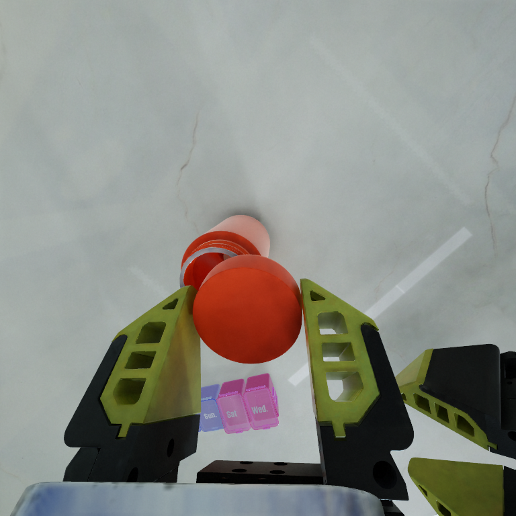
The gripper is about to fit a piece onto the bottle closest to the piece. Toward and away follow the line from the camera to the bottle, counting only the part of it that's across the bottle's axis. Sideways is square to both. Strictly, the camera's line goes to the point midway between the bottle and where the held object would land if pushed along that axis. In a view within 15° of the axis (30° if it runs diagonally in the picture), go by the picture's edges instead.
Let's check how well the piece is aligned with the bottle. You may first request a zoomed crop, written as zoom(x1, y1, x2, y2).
zoom(100, 120, 360, 380)
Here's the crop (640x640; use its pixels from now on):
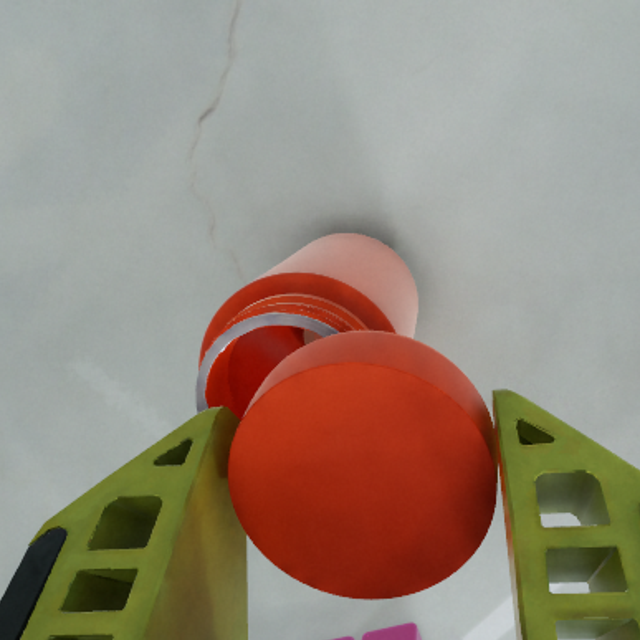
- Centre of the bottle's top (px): (285, 403)
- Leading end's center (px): (371, 442)
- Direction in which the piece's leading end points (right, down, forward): [0.10, -0.33, 0.94]
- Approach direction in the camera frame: [0.08, -0.27, 0.96]
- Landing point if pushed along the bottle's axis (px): (375, 426)

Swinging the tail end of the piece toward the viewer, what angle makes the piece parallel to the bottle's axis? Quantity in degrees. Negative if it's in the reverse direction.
+4
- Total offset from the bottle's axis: 21 mm
